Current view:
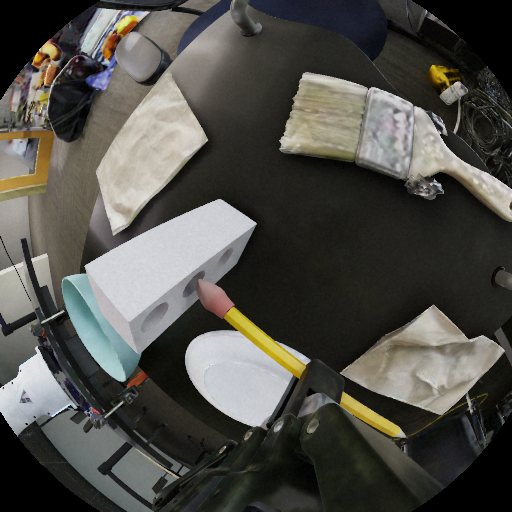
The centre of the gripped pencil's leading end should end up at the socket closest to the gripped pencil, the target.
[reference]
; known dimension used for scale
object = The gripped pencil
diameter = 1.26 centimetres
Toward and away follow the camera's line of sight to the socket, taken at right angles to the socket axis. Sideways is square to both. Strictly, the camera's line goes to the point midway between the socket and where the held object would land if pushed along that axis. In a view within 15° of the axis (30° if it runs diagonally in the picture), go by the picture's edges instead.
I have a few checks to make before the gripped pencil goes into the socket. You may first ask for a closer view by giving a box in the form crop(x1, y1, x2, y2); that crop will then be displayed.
crop(170, 240, 280, 350)
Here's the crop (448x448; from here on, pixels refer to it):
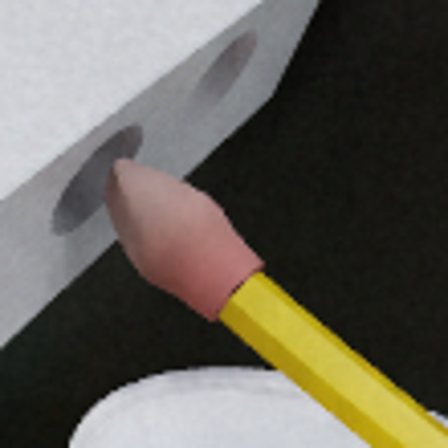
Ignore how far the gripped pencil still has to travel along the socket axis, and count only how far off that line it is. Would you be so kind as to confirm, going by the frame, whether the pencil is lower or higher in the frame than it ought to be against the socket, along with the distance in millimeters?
Higher, 1.6 mm
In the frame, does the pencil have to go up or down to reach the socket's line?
It has to go down in the frame.
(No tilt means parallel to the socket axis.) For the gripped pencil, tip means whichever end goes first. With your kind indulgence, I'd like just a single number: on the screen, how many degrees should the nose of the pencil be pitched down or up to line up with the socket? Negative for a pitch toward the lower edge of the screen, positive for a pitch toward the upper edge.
-4°
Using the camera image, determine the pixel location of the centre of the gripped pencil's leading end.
[111, 176]
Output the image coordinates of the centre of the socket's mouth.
[97, 181]
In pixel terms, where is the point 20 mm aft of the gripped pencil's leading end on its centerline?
[229, 285]
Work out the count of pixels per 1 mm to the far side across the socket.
2.3
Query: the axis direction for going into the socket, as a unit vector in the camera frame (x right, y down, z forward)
[-0.80, -0.58, 0.13]
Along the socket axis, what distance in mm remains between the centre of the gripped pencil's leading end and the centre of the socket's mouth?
1.4 mm
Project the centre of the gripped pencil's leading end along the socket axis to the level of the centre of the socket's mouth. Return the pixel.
[103, 169]
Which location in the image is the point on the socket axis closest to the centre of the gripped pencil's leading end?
[106, 188]
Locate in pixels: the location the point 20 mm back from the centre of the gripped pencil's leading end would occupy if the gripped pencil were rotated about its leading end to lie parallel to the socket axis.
[238, 277]
